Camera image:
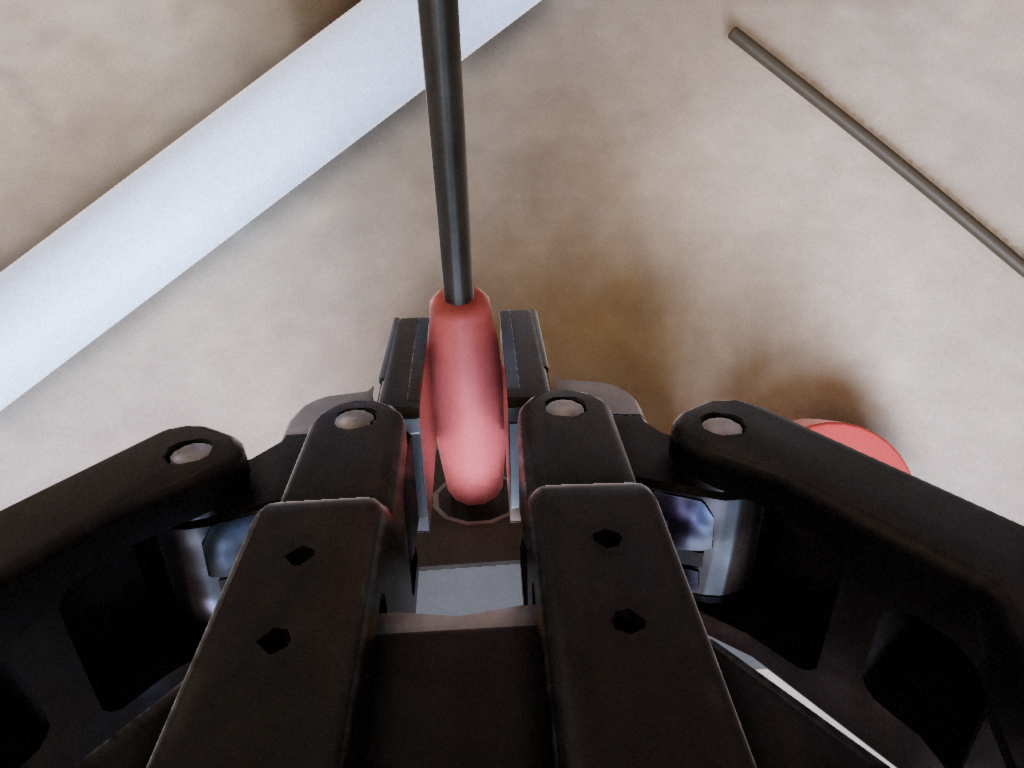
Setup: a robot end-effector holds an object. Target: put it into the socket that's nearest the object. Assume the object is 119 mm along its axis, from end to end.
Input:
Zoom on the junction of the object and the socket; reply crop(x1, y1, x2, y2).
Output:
crop(280, 240, 680, 640)
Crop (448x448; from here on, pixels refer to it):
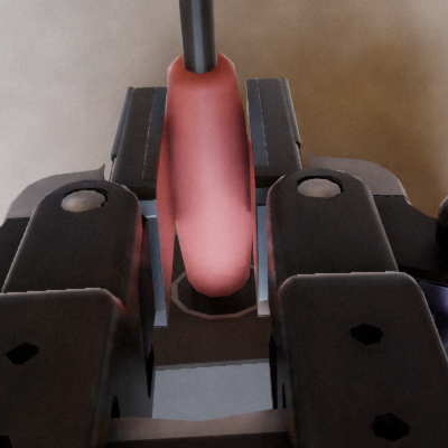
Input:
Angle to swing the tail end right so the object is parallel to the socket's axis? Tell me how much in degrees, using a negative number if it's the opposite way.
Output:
1
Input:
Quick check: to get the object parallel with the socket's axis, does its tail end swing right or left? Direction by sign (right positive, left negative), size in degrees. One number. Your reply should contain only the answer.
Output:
1
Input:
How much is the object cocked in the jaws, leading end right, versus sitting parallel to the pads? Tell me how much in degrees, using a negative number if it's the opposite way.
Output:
1
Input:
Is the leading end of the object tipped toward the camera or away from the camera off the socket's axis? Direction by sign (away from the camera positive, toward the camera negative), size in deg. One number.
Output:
20
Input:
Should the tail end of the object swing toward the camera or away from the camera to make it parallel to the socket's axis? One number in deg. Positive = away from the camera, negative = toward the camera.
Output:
20
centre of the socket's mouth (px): x=221, y=287
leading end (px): x=219, y=277
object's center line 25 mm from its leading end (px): x=212, y=186
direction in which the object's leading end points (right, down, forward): [0.01, 0.72, 0.70]
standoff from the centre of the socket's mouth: 3 mm
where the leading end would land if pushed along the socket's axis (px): x=219, y=289
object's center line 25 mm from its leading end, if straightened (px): x=212, y=158
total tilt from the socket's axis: 20 degrees
